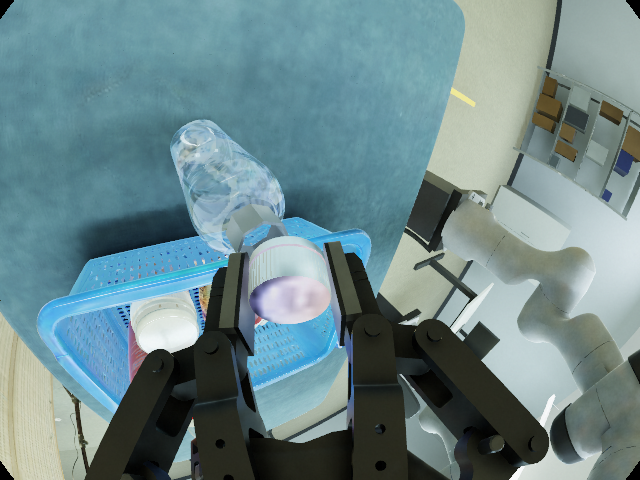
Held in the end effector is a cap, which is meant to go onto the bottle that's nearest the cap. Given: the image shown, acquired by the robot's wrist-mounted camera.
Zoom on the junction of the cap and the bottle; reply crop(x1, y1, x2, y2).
crop(210, 210, 350, 350)
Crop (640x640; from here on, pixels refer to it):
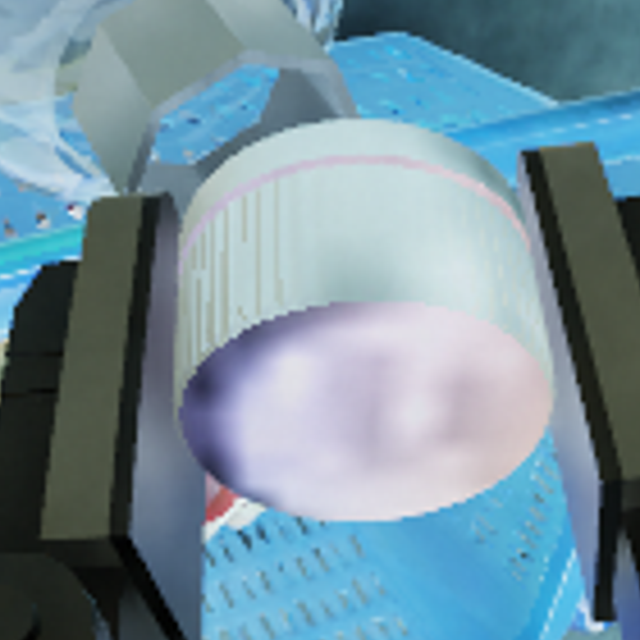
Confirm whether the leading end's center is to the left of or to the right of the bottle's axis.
Right
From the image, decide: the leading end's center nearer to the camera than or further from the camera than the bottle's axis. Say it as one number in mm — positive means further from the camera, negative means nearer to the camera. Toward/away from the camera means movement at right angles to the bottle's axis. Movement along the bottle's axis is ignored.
2
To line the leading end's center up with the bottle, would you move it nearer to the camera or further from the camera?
Nearer
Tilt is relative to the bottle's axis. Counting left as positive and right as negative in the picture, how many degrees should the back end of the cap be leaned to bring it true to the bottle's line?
-23.8°
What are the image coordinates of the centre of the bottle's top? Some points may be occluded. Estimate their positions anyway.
(248, 164)
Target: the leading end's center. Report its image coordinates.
(354, 252)
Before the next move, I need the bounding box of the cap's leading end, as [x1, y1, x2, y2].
[180, 117, 526, 362]
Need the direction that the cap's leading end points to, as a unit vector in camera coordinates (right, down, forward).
[-0.13, -0.65, 0.75]
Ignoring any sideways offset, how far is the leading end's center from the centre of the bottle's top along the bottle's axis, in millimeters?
16 mm
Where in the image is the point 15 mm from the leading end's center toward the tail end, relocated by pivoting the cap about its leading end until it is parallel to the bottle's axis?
(437, 358)
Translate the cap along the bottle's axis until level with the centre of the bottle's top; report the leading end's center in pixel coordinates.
(281, 155)
